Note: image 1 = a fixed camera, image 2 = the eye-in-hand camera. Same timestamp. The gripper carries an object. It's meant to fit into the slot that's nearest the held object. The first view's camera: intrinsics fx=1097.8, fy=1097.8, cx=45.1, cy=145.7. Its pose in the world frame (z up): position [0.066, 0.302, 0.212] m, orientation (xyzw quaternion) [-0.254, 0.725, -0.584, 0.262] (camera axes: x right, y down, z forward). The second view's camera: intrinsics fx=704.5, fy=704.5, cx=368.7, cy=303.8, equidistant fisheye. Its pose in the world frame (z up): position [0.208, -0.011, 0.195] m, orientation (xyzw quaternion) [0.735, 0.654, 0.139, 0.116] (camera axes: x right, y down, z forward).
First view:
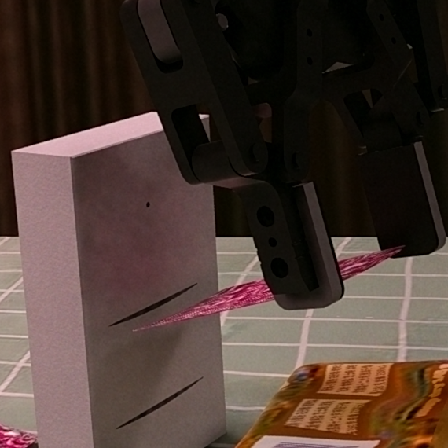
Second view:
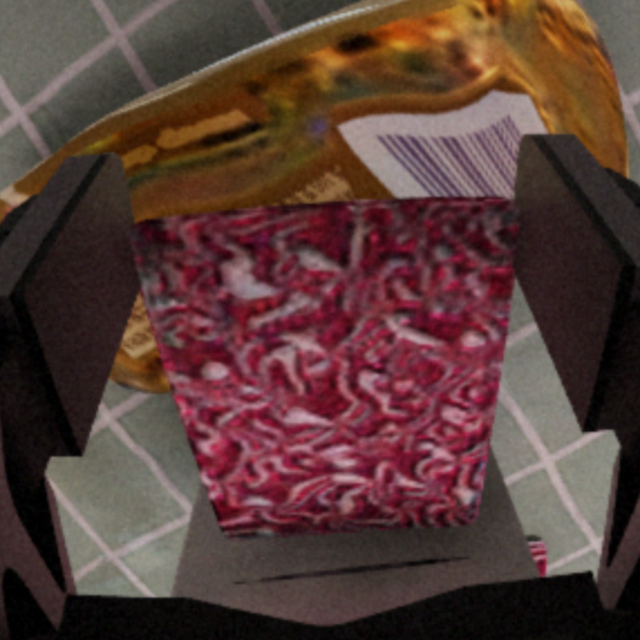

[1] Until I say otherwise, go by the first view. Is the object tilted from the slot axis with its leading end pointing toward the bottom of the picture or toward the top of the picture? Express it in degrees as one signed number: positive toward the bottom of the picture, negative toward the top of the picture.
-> 17

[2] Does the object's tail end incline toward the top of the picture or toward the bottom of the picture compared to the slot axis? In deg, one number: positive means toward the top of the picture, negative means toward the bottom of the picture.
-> 17

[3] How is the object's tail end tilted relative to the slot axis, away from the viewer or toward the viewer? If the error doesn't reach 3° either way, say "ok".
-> toward

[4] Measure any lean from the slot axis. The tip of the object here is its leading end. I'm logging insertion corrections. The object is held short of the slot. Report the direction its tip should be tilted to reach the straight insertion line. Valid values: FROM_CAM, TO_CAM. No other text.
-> TO_CAM

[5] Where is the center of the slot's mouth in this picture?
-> [155, 306]

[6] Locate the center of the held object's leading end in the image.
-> [178, 311]

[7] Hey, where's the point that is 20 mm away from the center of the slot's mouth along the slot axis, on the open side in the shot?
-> [197, 314]

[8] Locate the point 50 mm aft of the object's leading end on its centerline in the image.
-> [279, 287]

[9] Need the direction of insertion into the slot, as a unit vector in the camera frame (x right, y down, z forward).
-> [-0.73, -0.06, 0.68]

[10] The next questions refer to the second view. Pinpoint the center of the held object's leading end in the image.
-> [350, 533]

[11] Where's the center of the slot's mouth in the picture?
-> [355, 569]

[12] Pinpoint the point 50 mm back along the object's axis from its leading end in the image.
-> [336, 385]

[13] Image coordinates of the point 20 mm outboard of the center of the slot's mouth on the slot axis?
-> [344, 503]

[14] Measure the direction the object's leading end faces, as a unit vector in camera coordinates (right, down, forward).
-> [0.03, 0.75, 0.66]

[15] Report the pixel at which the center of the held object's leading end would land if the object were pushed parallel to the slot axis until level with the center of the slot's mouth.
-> [356, 569]

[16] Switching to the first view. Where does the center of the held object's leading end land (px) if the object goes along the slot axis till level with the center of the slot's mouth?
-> [154, 306]
